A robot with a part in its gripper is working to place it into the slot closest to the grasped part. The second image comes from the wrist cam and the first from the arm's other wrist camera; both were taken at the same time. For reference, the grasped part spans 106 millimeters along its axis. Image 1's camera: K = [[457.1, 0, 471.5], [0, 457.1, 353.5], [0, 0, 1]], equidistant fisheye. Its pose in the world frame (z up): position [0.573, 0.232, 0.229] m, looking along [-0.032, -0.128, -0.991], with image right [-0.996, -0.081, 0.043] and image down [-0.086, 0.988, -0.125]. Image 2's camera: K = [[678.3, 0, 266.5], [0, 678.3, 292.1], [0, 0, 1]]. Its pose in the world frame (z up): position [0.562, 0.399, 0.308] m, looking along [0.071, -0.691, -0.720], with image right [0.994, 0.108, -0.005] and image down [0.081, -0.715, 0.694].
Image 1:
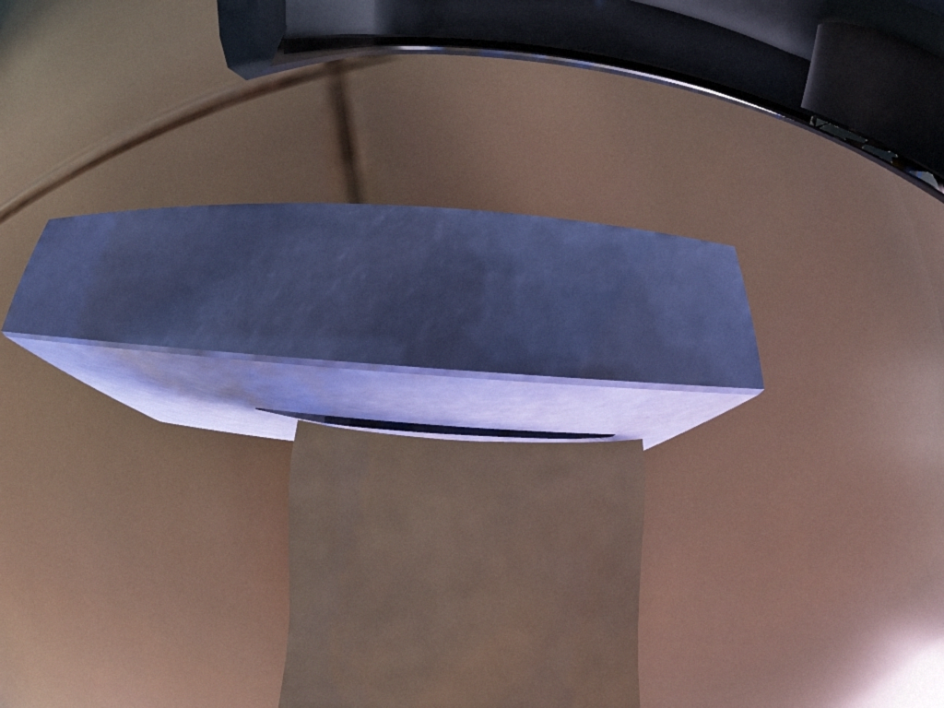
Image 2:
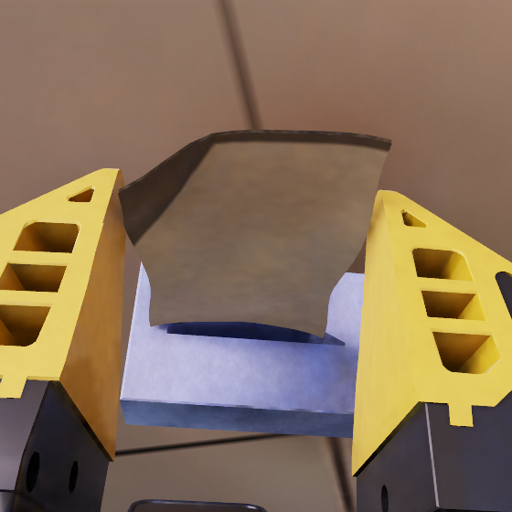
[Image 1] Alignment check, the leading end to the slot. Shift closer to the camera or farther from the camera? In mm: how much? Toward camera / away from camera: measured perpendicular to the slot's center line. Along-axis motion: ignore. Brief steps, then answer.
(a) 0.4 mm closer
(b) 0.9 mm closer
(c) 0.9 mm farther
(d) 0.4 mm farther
Image 1: leading end at (472, 434), slot at (432, 429)
Image 2: leading end at (237, 326), slot at (257, 330)
Let g be the gap along the axis, d the offset away from image 1's camera, and s the offset to the right in image 1
s ≈ 6.5 mm
In image 1 it looks 0.4 mm out along the axis: 0.98 g + 0.21 d - 0.01 s = 0.4
In image 2 it looks 0.3 mm out along the axis: 0.48 g + 0.87 d - 0.1 s = 0.3
Solving: g = 0.3 mm, d = 0.9 mm
Answer: b
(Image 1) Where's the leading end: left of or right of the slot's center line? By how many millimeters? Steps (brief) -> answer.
Leading end at (472, 434), slot at (432, 429)
Gap along the axis ≈ 0.2 mm
Pushed straight in, it lands at (472, 433)
Its miss has a component of 40.8 px right
Scale that way ≈ 6.25 px/mm
Offset = 40.8 / 6.25 = 6.5 mm
Answer: 6.5 mm right
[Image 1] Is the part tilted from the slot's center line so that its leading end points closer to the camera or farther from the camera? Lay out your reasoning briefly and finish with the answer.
Leading end at (472, 434)
30 mm back along its center line: (461, 624)
If it were straight, that would be at (462, 621)
The difference has a component of 5.6 px closer to the camera
At about 1.33 px/mm, that's 5.6 / 1.33 = 4.2 mm
Its tail end leans asin(4.2 / 30) = 8° that way, so its leading end points farther from the camera
Answer: Farther
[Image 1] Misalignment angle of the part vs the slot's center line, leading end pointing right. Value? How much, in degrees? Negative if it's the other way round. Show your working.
Leading end at (472, 434)
30 mm back along its center line: (461, 624)
If it were straight, that would be at (462, 621)
The difference has a component of 2.0 px left
At about 6.74 px/mm, that's 2.0 / 6.74 = 0.3 mm
Its tail end leans asin(0.3 / 30) = 1° that way, so its leading end points right
Answer: 1
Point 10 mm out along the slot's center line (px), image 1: (427, 491)
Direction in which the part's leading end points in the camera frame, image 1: [0.05, -0.86, 0.50]
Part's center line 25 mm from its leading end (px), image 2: (242, 297)
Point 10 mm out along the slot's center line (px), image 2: (259, 315)
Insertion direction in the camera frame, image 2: [-0.09, 0.52, 0.85]
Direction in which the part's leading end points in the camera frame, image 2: [-0.09, 0.39, 0.92]
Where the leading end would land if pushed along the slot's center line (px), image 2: (237, 326)
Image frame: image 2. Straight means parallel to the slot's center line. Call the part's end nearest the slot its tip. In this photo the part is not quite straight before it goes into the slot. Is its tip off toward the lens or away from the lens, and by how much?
Away from the lens, 8°
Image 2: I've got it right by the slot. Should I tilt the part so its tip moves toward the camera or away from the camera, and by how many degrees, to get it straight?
Tip toward the camera, 8°
